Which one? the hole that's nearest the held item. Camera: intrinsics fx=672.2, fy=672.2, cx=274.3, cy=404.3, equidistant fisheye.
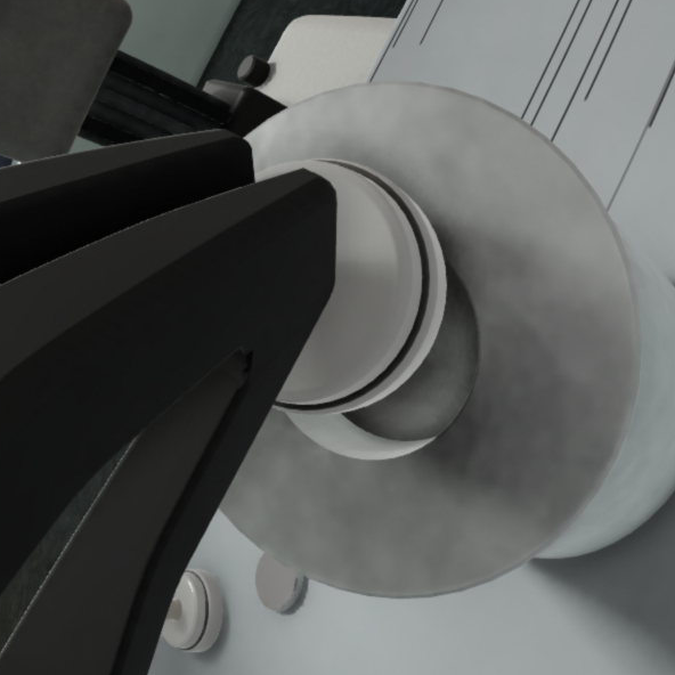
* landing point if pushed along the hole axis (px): (350, 290)
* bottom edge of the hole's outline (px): (364, 459)

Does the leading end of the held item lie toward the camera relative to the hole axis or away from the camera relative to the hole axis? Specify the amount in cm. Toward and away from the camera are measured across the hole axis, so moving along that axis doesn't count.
away, 0.2 cm

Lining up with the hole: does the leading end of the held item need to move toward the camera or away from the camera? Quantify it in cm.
toward, 0.2 cm

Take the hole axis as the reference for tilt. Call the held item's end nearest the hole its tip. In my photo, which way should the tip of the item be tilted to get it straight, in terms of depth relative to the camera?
Toward the camera
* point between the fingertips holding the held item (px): (286, 204)
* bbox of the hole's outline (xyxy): [262, 225, 479, 459]
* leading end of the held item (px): (326, 289)
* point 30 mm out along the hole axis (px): (232, 358)
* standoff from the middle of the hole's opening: 0.7 cm
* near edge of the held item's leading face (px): (447, 286)
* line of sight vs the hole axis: 23°

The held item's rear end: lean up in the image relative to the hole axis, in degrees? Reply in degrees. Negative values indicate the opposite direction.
+5

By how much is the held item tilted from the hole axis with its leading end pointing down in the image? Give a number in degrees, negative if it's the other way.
+5
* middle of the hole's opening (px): (363, 343)
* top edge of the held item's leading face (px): (326, 170)
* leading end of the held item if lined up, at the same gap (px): (340, 346)
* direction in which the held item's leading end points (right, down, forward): [0.46, -0.03, 0.89]
